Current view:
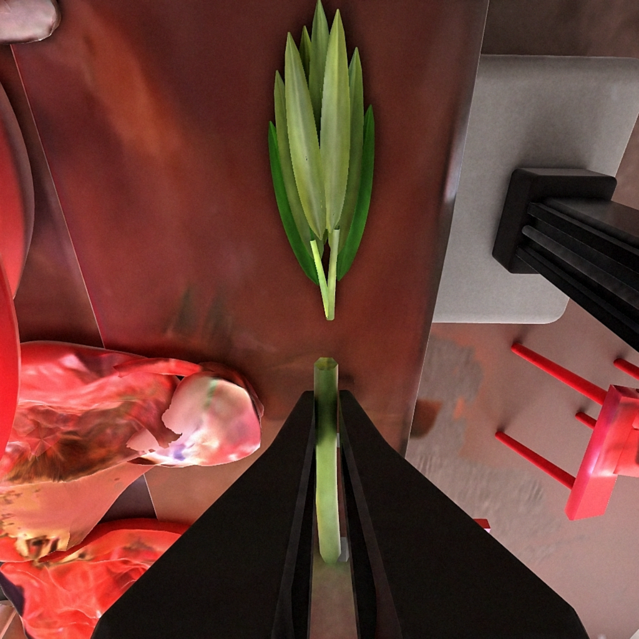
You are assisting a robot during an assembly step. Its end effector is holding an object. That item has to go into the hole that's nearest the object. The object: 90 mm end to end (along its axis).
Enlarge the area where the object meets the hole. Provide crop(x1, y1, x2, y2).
crop(290, 480, 390, 580)
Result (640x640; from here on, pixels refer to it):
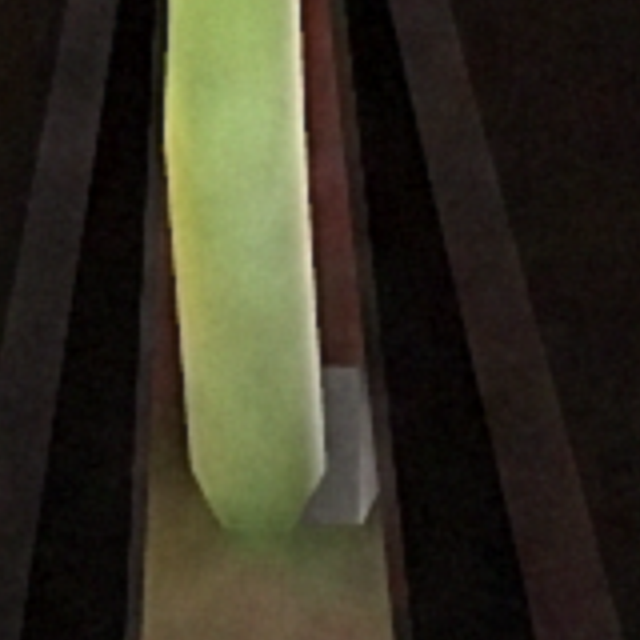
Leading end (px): (258, 469)
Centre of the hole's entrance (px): (312, 442)
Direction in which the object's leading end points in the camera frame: [0.03, 0.86, 0.51]
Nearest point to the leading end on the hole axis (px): (312, 441)
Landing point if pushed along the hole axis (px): (258, 471)

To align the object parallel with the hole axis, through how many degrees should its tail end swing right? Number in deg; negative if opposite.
0

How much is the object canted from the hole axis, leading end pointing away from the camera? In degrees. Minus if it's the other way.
1

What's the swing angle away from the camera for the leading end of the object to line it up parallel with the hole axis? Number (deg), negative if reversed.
-1

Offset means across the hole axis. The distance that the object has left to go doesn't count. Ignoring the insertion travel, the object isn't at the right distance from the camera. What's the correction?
Move it farther from the camera.

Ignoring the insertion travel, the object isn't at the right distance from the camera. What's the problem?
It's too close to the camera.
